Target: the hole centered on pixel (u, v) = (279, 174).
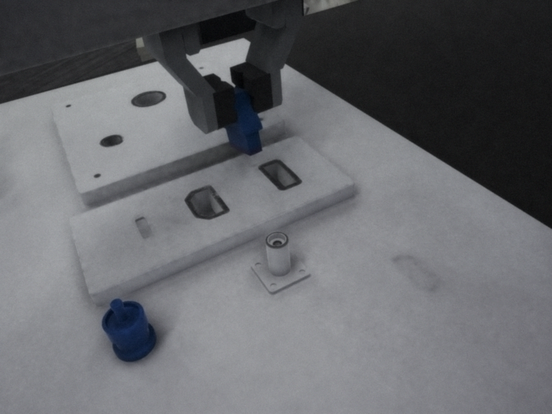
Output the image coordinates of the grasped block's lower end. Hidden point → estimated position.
(246, 148)
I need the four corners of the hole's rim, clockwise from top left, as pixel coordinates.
(262, 167), (276, 161), (297, 181), (282, 187)
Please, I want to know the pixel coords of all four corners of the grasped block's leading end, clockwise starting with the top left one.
(230, 146), (242, 141), (262, 150), (250, 156)
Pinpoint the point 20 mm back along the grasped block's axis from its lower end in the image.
(236, 106)
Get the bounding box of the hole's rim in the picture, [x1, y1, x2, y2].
[262, 161, 297, 187]
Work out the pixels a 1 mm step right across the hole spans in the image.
2.2
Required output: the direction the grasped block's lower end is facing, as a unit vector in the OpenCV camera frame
[0.18, 0.85, 0.50]
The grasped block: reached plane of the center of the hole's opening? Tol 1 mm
no
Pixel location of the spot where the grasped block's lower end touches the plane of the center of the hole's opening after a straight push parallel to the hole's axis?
(249, 170)
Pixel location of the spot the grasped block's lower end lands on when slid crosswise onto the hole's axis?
(277, 152)
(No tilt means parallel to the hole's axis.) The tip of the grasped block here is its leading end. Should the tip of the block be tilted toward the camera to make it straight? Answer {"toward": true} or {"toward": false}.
{"toward": false}
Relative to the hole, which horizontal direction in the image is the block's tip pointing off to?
Right
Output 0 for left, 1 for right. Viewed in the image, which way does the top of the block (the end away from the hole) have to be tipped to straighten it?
1
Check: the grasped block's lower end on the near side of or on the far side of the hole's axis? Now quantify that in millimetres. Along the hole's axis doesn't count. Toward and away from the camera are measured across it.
far side, 5.9 mm
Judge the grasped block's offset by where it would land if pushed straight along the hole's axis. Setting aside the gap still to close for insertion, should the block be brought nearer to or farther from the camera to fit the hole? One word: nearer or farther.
nearer
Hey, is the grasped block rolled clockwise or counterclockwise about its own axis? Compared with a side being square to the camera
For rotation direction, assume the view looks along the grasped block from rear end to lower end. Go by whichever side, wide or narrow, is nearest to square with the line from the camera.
counterclockwise
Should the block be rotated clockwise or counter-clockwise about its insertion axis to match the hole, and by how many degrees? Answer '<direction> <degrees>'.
clockwise 7
